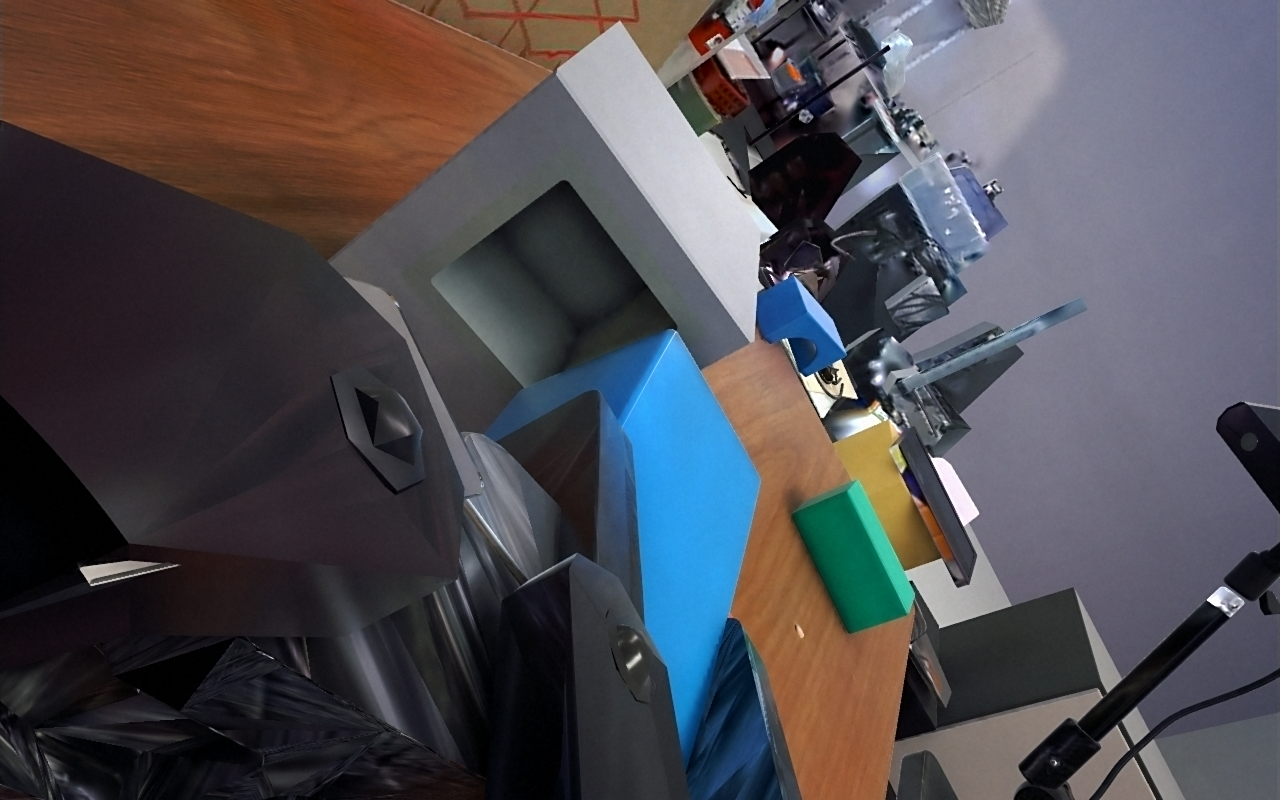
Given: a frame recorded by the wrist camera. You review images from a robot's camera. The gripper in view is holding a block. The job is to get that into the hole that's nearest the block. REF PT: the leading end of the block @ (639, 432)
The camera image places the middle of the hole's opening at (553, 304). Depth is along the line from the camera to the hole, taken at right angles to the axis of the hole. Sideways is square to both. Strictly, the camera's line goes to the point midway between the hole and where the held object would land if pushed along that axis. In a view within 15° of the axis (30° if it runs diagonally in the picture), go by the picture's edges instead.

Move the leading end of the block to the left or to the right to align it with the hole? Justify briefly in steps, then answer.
Leading end at (639, 432), hole at (553, 304)
Gap along the axis ≈ 15.4 mm
Pushed straight in, it lands at (653, 380)
Its miss has a component of 121.3 px to the right
Scale that way ≈ 6.06 px/mm
Offset = 121.3 / 6.06 = 20.0 mm
So: Left
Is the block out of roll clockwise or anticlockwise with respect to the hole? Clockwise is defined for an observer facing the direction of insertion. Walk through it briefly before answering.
Across its leading end, its midline runs from (592, 356) to (683, 502)
Matched to the hole, that would run from (584, 360) to (691, 500)
So it's rolled about 6° clockwise
So: Clockwise
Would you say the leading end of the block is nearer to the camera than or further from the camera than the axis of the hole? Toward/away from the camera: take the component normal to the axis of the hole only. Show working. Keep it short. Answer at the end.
Leading end at (639, 432), hole at (553, 304)
Gap along the axis ≈ 15.4 mm
Pushed straight in, it lands at (653, 380)
Its miss has a component of 33.5 px further from the camera
Scale that way ≈ 5.18 px/mm
Offset = 33.5 / 5.18 = 6.5 mm
So: Further
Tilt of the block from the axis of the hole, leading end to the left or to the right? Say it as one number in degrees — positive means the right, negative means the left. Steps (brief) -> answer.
Leading end at (639, 432)
10 mm back along its center line: (620, 471)
If it were straight, that would be at (629, 473)
The difference has a component of 9.0 px to the left
At about 7.04 px/mm, that's 9.0 / 7.04 = 1.3 mm
Its rear end leans asin(1.3 / 10) = 7° that way, so its leading end points to the right
So: +7
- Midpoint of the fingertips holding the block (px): (607, 567)
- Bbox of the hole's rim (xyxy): [427, 177, 680, 409]
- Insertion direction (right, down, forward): [0.15, -0.54, 0.83]
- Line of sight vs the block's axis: 38°
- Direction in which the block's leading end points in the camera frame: [0.28, -0.52, 0.81]
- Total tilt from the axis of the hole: 8°
